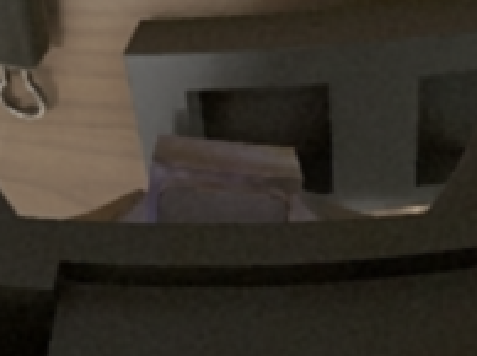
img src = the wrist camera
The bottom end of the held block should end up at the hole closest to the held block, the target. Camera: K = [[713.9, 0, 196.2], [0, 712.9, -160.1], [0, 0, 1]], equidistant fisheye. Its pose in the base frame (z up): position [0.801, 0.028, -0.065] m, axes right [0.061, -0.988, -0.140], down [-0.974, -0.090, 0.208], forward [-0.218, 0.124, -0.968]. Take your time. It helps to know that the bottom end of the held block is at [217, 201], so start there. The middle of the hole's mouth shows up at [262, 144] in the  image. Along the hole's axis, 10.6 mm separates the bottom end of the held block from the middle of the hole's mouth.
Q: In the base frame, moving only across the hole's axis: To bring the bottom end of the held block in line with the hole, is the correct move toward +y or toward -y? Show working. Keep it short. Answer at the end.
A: Move to the right ≈ 8.6 mm, along [-0.02, -1.00, 0.00]
Move away from the viewer ≈ -11.0 mm, along [-1.00, 0.02, 0.00]
y: 8.6 × -1.0 + -11.0 × 0.02 = -8.8 mm
Answer: -y
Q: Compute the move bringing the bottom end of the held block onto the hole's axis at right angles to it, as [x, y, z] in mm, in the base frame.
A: [10.9, -8.9, 0.0]
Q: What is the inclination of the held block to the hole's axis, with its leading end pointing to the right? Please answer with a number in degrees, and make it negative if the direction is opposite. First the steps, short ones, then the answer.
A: Leading end at [217, 201]
10 mm back along its center line: [217, 219]
If it were straight, that would be at [212, 229]
The difference has a component of 4.0 px to the right
At about 4.46 px/mm, that's 4.0 / 4.46 = 0.9 mm
Its tail end leans asin(0.9 / 10) = 5° that way, so its leading end points to the left
Answer: -5
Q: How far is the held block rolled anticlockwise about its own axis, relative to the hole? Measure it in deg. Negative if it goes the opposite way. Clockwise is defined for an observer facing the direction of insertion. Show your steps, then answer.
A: Across its leading end, its midline runs from [150, 193] to [283, 207]
Matched to the hole, that would run from [150, 206] to [284, 194]
So it's rolled about 13° clockwise
Answer: -13
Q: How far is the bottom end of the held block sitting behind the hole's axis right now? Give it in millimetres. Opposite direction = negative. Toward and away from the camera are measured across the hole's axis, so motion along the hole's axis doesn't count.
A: +11.0
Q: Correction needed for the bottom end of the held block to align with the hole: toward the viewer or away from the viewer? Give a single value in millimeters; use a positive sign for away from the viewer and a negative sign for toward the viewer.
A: -11.0
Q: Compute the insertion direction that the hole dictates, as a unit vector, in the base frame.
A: [0.00, 0.00, -1.00]
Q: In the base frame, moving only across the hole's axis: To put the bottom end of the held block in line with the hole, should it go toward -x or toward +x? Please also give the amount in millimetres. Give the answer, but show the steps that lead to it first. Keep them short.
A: Move to the right ≈ 8.6 mm, along [-0.02, -1.00, 0.00]
Move away from the viewer ≈ -11.0 mm, along [-1.00, 0.02, 0.00]
x: 8.6 × -0.02 + -11.0 × -1.0 = 10.8 mm
Answer: 10.8 mm +x
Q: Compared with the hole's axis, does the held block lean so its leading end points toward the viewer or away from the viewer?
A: Away
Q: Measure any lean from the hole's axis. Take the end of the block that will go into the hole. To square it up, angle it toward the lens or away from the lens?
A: Toward the lens
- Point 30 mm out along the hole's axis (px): [253, 227]
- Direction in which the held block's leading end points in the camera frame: [0.02, 0.08, 1.00]
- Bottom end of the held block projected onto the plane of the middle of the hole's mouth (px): [222, 174]
